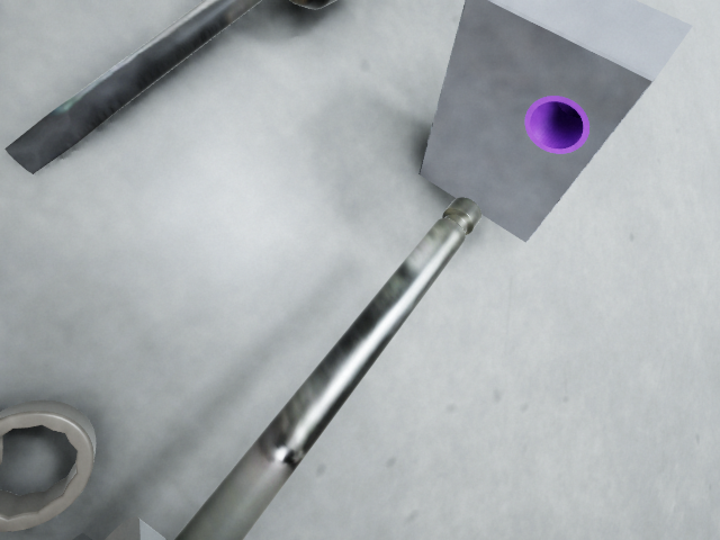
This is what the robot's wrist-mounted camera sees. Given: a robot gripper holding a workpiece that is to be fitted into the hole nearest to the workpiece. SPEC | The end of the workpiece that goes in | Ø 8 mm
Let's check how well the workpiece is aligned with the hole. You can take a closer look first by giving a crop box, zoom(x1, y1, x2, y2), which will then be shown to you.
zoom(350, 80, 630, 360)
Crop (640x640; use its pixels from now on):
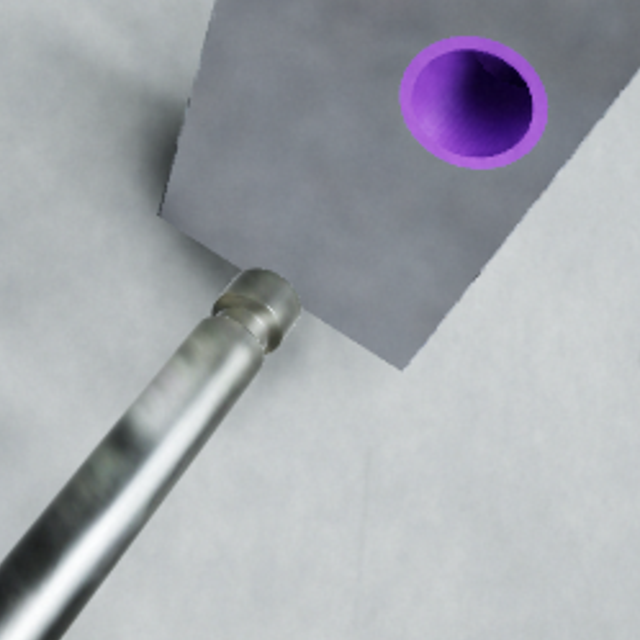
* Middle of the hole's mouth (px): [470, 105]
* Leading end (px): [267, 297]
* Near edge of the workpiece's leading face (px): [284, 275]
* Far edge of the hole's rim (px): [436, 144]
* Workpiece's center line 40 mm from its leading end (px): [53, 571]
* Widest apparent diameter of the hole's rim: 123 px
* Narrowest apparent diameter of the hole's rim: 106 px
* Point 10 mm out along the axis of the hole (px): [421, 165]
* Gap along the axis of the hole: 19.2 mm
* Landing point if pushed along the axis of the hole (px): [357, 191]
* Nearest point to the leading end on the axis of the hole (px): [373, 224]
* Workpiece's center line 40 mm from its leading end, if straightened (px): [31, 577]
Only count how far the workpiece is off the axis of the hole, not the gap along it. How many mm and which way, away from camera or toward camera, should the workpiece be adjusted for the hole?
17.2 mm toward the camera.
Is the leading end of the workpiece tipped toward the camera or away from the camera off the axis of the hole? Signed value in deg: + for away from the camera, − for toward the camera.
6
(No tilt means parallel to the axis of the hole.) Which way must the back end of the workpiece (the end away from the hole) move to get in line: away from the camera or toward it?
Away from the camera
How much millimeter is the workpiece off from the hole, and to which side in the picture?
3.3 mm to the left
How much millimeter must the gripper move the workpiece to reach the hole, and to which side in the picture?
3.3 mm to the right
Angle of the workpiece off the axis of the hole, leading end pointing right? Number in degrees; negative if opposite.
-2
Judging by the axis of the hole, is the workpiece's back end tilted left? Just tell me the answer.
No
